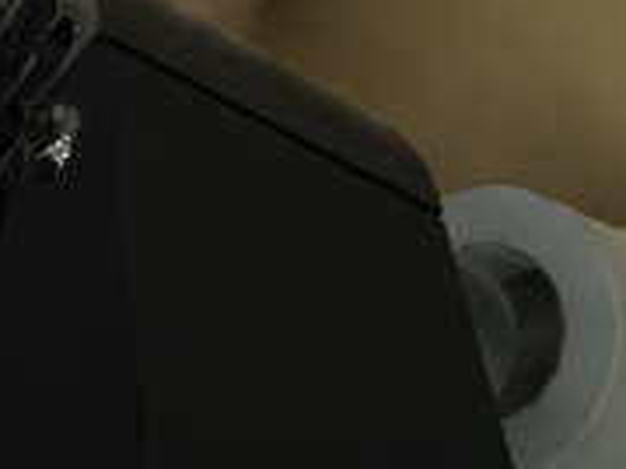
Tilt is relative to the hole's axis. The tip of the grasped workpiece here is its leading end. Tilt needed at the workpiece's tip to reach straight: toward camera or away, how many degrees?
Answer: Away, 15.0°
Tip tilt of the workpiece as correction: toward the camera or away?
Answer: As correction, the tip should be tilted 15.0° away from the camera.
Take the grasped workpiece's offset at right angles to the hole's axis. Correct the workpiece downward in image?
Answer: No
